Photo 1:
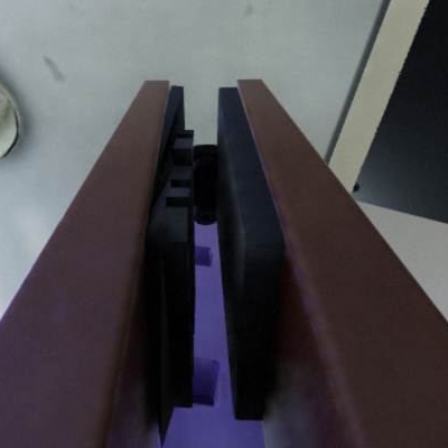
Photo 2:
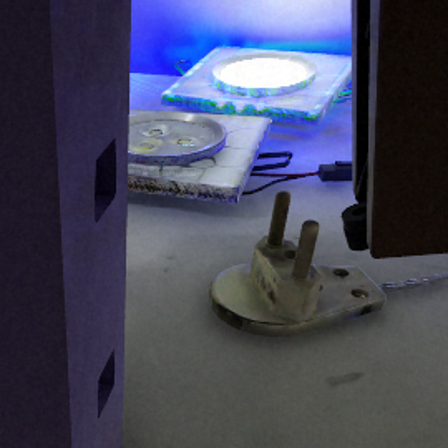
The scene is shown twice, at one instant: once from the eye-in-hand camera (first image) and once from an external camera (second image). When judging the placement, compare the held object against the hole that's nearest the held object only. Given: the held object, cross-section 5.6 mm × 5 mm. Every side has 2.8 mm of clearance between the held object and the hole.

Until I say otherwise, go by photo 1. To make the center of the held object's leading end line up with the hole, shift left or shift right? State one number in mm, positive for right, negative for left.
2.9
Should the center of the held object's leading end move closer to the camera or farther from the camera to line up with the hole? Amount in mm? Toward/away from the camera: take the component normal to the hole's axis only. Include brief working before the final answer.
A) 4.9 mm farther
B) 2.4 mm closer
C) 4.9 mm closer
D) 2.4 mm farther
Photo 1: leading end at [205, 215], hole at [194, 378]
Photo 2: leading end at [343, 231], hole at [106, 180]
Let g be the gap along the axis, d the offset away from photo 1's camera, and s the offset to the right in photo 1
s ≈ -2.9 mm
In photo 1 it looks 27.0 mm out along the axis: 0.67 g + 0.75 d + 0.02 s = 27.0
In photo 2 it looks 34.7 mm out along the axis: 0.96 g + 0.09 d - 0.26 s = 34.7
Solving: g = 34.9 mm, d = 4.9 mm
Answer: C
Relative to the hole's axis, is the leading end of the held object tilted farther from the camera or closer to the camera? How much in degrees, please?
Farther, 25°
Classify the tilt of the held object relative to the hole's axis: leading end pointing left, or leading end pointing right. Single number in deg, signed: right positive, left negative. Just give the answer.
4
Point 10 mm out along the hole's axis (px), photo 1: [200, 339]
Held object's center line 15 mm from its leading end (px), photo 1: [206, 161]
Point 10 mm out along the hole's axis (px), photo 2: [169, 186]
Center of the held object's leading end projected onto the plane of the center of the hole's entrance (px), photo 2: [110, 204]
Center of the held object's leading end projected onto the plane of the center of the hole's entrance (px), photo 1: [184, 355]
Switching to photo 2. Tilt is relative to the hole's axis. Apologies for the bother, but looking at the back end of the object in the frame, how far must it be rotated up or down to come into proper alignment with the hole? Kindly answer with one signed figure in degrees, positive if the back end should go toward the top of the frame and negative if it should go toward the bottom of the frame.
-25°
